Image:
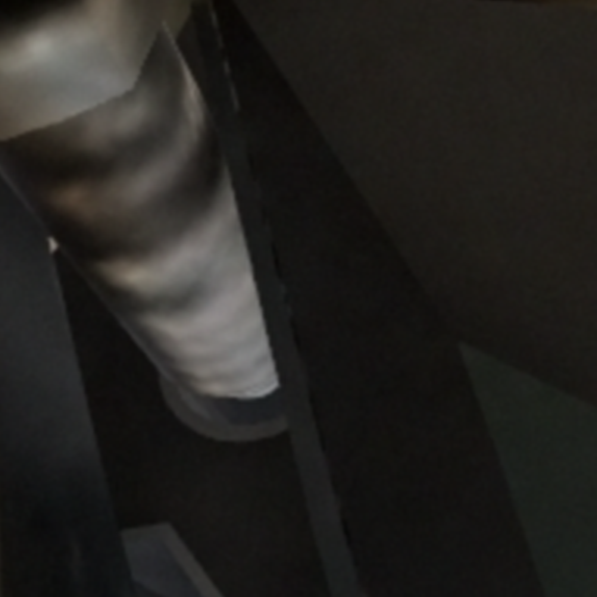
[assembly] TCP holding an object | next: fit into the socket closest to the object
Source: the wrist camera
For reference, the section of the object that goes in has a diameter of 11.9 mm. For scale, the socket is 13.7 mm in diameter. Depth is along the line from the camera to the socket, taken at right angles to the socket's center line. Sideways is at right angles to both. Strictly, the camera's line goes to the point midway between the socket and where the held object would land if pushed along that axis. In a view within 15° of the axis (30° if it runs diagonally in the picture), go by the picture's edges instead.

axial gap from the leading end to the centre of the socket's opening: 1.6 mm
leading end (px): [255, 367]
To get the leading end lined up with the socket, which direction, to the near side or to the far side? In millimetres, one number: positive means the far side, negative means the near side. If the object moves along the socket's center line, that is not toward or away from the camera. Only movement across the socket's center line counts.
+2.7
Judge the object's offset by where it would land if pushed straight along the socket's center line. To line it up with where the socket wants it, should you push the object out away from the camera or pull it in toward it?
Push out
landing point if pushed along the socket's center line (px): [261, 375]
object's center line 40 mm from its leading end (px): [29, 16]
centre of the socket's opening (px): [249, 349]
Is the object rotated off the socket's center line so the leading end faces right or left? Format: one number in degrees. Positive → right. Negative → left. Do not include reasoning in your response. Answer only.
-1
